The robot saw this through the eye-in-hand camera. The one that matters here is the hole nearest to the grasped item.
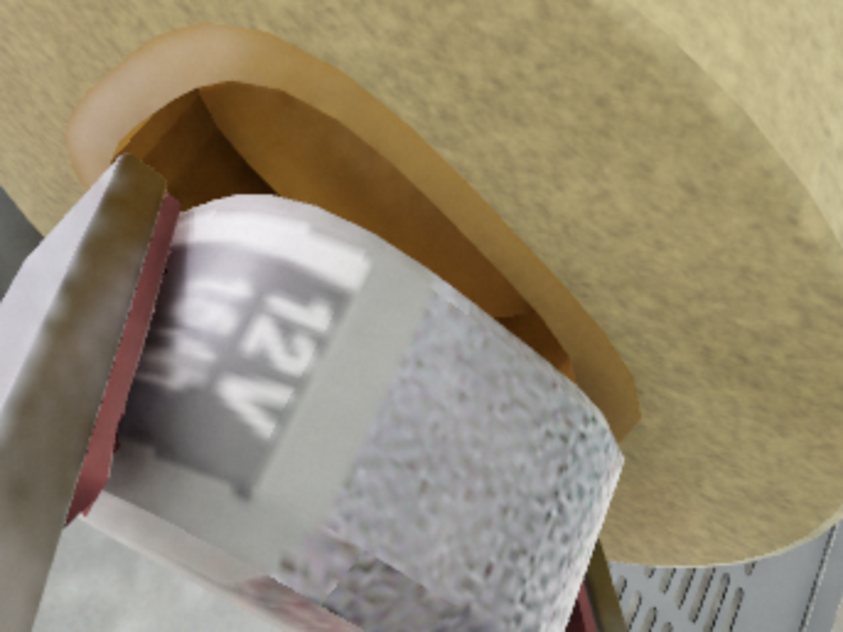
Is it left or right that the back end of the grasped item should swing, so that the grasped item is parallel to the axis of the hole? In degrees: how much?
left, 5°

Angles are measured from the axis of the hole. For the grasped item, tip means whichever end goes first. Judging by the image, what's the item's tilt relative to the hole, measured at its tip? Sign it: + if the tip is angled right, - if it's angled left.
-5°

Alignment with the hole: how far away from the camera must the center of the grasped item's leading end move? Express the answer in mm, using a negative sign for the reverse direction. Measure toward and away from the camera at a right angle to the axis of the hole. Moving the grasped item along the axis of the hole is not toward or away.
3

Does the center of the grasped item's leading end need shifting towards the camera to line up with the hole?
no

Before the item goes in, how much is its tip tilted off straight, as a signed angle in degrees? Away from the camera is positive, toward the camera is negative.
-7°

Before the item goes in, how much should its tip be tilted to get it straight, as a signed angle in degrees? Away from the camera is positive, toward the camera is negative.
+7°

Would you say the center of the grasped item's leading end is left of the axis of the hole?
no

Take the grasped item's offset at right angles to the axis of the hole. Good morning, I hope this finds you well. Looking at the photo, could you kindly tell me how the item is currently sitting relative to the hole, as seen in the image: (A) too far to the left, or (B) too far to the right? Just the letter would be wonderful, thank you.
B
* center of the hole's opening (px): x=327, y=281
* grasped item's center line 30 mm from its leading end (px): x=245, y=593
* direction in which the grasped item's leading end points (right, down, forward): [0.43, -0.81, 0.41]
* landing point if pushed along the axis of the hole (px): x=393, y=308
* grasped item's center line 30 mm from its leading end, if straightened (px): x=226, y=577
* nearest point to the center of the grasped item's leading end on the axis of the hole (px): x=308, y=309
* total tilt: 8°
